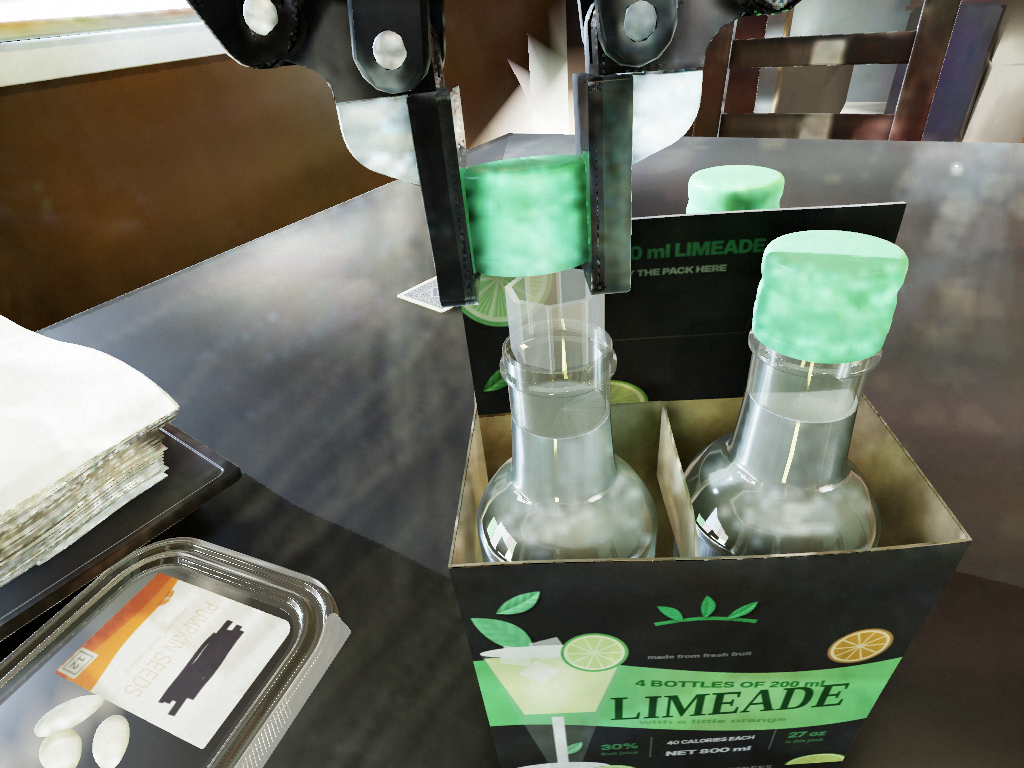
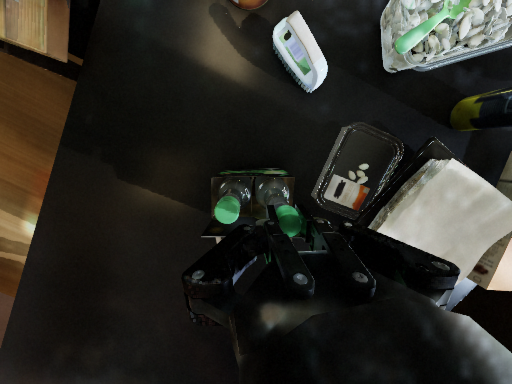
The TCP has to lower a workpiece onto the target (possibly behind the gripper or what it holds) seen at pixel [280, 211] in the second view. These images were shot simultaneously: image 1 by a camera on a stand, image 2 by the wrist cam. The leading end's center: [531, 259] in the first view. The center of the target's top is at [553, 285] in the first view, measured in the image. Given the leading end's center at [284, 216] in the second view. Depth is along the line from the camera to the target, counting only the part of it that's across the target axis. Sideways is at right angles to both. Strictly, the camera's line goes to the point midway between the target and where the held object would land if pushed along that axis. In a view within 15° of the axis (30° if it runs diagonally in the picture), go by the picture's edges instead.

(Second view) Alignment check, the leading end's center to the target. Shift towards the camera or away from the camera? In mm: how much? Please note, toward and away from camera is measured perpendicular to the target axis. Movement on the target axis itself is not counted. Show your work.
The second view: leading end at [284, 216], target at [280, 211]
The first view: leading end at [531, 259], target at [553, 285]
Let g be the gap along the axis, d the offset away from the second view's camera, and s the offset to the right in the second view
s ≈ 2.0 mm
In the second view it looks 6.7 mm out along the axis: 0.39 g + 0.92 d - 0.01 s = 6.7
In the first view it looks 5.7 mm out along the axis: 0.91 g + 0.37 d - 0.19 s = 5.7
Solving: g = 4.5 mm, d = 5.4 mm
Final answer: Towards, 5.4 mm
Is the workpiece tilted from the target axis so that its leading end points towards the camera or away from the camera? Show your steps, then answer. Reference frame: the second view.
If it were straight, the workpiece would be seen about 25° from end-on
It's seen about 32° from end-on
Its back end leans 32 - 25 = 7° away from the camera, so its leading end points towards the camera
Final answer: Towards
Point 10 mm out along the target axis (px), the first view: [551, 238]
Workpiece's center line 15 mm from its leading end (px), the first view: [524, 183]
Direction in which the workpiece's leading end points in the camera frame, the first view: [0.11, 0.89, 0.45]
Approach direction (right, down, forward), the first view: [0.09, 0.83, 0.56]
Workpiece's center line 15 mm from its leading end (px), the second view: [288, 224]
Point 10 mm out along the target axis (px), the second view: [281, 214]
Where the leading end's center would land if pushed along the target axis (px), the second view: [284, 214]
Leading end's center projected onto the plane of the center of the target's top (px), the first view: [533, 279]
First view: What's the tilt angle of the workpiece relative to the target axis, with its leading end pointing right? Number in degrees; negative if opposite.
1
